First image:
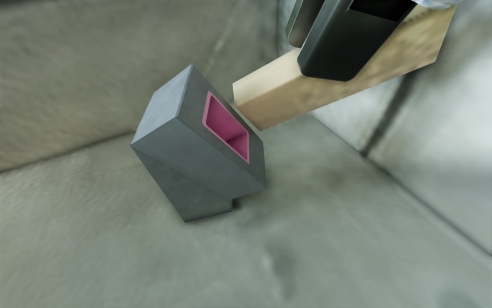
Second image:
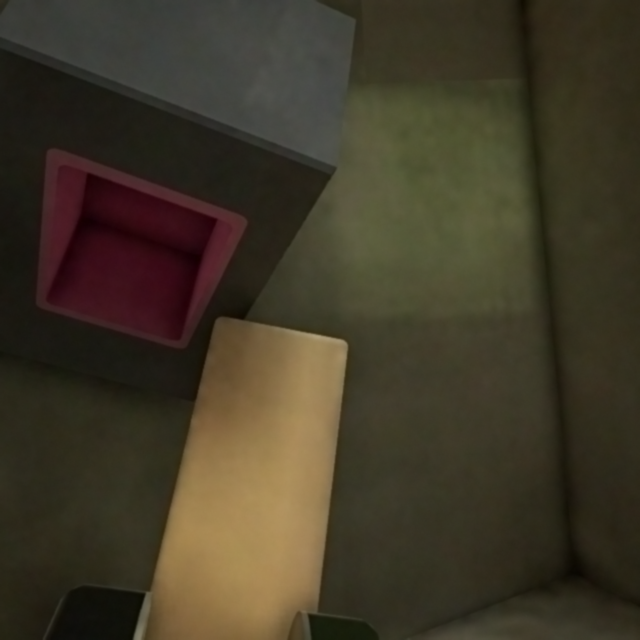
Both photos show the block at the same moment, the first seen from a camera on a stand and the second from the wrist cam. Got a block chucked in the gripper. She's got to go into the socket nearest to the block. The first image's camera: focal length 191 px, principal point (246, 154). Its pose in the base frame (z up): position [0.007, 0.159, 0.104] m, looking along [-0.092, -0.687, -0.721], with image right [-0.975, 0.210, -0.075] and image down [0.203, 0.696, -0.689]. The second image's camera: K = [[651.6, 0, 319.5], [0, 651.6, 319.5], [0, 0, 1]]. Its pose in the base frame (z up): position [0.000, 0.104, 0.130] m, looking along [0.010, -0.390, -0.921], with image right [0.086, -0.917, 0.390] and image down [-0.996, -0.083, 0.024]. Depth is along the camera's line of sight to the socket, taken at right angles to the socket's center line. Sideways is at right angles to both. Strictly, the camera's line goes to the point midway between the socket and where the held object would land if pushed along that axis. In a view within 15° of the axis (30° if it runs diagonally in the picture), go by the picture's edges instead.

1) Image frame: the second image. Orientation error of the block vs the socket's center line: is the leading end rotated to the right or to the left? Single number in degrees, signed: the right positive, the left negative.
-1

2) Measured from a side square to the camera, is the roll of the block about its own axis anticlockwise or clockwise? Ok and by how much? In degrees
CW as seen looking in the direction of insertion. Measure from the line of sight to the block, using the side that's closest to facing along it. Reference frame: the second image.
clockwise, 4°

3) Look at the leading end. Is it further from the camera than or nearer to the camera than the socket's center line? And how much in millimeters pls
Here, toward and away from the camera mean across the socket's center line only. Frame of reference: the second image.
further, 12 mm

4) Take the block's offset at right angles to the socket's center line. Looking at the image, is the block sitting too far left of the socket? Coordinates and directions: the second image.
No

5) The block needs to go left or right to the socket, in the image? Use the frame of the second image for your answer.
Left

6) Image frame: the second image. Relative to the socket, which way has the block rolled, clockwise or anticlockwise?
anticlockwise

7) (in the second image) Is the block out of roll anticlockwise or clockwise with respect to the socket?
anticlockwise

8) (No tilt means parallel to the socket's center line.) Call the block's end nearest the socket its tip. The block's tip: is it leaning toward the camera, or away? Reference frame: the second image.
toward

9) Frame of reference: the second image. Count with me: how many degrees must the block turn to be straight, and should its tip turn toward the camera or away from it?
2 degrees, away from the camera.
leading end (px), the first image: (246, 109)
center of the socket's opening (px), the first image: (229, 128)
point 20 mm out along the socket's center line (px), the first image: (273, 107)
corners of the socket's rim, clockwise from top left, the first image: (210, 94), (246, 132), (247, 160), (205, 124)
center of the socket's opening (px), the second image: (129, 268)
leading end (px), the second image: (269, 370)
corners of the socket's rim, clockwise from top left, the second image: (58, 162), (235, 223), (179, 342), (45, 303)
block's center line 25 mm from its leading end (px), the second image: (238, 575)
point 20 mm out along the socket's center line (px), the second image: (73, 435)
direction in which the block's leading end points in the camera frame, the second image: [0.10, -0.86, 0.51]
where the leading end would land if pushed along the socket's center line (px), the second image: (272, 355)
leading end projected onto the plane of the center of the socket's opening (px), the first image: (242, 111)

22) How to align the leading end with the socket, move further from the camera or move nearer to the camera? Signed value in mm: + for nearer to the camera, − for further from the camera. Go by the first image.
22

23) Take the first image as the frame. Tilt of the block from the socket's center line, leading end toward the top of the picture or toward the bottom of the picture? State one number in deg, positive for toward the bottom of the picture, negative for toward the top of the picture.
-1

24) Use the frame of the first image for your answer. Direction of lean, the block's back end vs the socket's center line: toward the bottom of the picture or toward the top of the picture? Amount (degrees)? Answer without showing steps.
down, 1°
